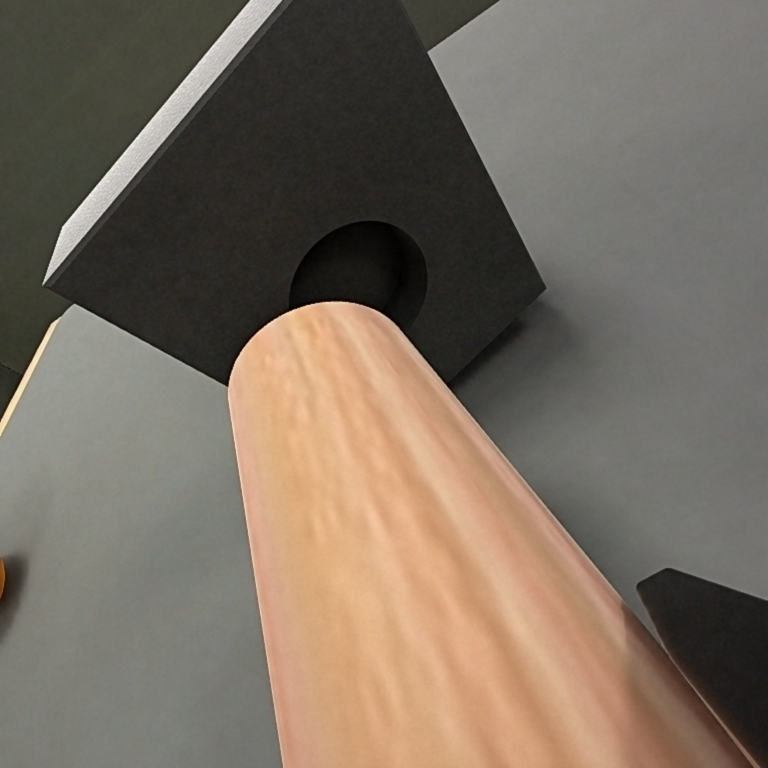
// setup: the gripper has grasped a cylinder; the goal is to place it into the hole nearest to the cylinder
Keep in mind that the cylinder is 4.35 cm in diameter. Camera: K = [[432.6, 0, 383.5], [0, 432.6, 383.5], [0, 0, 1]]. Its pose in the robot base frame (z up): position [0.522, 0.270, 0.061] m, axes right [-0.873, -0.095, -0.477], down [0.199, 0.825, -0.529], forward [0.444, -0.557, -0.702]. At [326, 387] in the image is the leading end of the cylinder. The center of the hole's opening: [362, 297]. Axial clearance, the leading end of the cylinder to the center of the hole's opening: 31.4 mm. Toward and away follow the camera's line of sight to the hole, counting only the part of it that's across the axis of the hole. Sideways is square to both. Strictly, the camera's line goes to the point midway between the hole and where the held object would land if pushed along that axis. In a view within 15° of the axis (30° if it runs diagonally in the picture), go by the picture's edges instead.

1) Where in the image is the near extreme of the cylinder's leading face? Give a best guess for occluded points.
[268, 322]
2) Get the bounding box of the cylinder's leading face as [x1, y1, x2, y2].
[228, 301, 411, 456]
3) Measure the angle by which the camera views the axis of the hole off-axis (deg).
34°
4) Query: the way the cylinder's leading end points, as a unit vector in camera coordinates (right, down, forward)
[-0.36, -0.56, 0.75]
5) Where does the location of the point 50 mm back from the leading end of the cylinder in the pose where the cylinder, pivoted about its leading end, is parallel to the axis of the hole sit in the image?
[434, 573]
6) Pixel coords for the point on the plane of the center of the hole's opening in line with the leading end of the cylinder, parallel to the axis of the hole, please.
[290, 324]
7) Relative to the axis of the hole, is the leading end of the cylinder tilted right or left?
right
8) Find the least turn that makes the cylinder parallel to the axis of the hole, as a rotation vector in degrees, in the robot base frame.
[-3, -2, 3]
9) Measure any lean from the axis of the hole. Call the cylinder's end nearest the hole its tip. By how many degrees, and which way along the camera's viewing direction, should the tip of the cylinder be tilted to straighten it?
3° toward the camera
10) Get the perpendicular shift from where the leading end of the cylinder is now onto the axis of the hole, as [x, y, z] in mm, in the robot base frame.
[-17.3, -12.1, -8.6]
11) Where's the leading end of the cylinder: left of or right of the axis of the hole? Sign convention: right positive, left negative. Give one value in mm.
-22
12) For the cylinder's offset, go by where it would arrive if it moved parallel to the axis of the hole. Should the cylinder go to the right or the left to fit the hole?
It should go to the right.
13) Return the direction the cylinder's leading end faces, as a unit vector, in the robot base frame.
[0.53, -0.84, -0.06]
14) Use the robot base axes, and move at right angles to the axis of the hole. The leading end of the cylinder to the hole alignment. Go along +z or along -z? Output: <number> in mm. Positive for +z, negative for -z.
-9
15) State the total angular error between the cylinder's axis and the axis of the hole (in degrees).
4°
